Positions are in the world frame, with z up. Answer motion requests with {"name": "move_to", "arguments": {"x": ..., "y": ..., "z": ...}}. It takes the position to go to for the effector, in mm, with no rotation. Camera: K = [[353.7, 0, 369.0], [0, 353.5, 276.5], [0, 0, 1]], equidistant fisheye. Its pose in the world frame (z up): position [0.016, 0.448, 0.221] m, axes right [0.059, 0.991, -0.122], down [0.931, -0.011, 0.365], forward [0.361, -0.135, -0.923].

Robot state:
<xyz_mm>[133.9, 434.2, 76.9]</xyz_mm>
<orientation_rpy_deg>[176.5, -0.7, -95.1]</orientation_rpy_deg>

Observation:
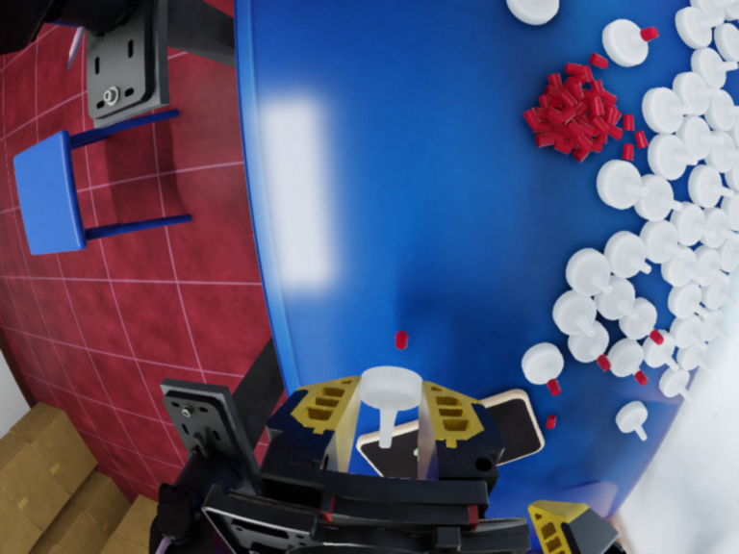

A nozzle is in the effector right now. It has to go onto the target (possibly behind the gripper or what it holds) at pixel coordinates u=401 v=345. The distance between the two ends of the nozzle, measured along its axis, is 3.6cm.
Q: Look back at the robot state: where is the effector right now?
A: [133.9, 434.2, 76.9]
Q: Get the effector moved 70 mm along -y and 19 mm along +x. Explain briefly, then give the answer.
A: Now at [133.9, 434.2, 76.9]
Move by [19.0, -70.0, 0.0]
x: 133.9 + 19.0 = 152.9
y: 434.2 - 70.0 = 364.2
z: 76.9 + 0.0 = 76.9
=> {"name": "move_to", "arguments": {"x": 152.9, "y": 364.2, "z": 76.9}}
